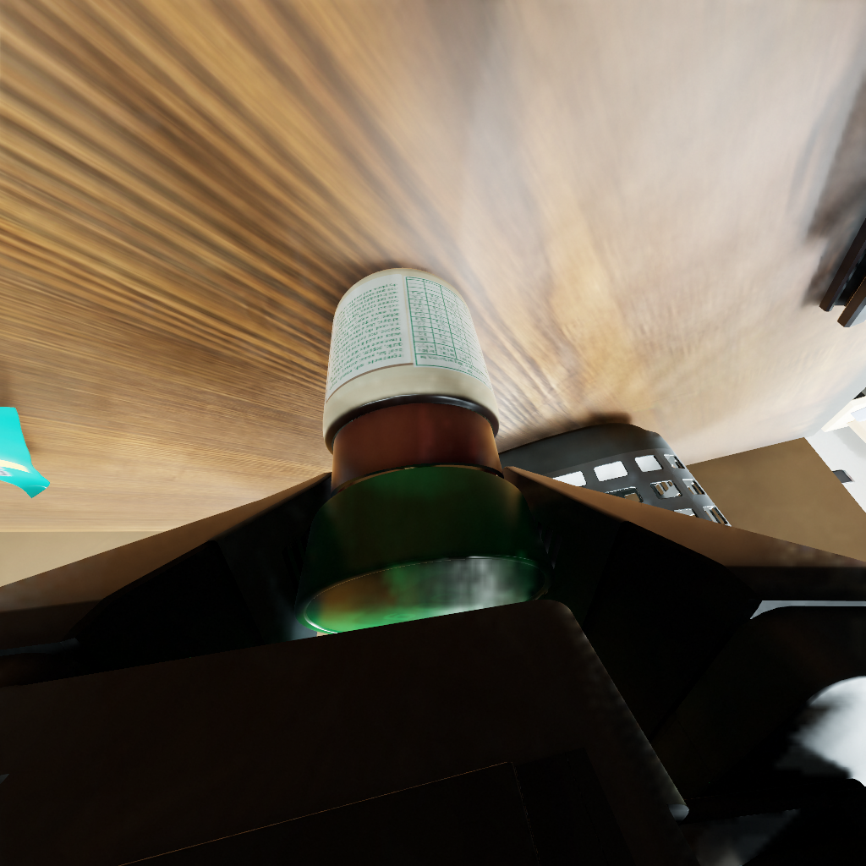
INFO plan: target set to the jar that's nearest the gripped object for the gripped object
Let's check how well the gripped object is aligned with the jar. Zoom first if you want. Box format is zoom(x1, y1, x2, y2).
zoom(280, 380, 590, 690)
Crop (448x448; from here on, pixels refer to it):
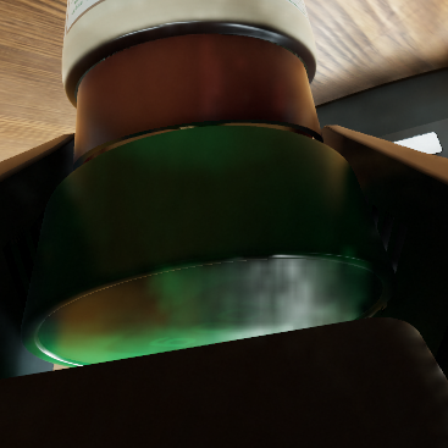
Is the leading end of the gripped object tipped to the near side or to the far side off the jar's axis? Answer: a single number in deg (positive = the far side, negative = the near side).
19.4
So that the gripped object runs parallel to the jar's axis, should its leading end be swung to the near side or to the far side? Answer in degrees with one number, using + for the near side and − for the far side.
19.4
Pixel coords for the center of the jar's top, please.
x=202, y=165
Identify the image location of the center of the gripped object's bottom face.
x=207, y=221
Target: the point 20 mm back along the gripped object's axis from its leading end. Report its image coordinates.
x=217, y=326
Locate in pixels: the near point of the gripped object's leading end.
x=198, y=126
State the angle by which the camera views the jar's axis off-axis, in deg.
75.9 degrees
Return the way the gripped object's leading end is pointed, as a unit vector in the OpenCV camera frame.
[-0.12, -0.68, 0.72]
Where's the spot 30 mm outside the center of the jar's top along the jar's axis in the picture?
x=216, y=307
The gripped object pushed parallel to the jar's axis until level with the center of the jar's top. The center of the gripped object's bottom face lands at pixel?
x=201, y=162
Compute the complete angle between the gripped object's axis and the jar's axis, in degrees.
19.4 degrees
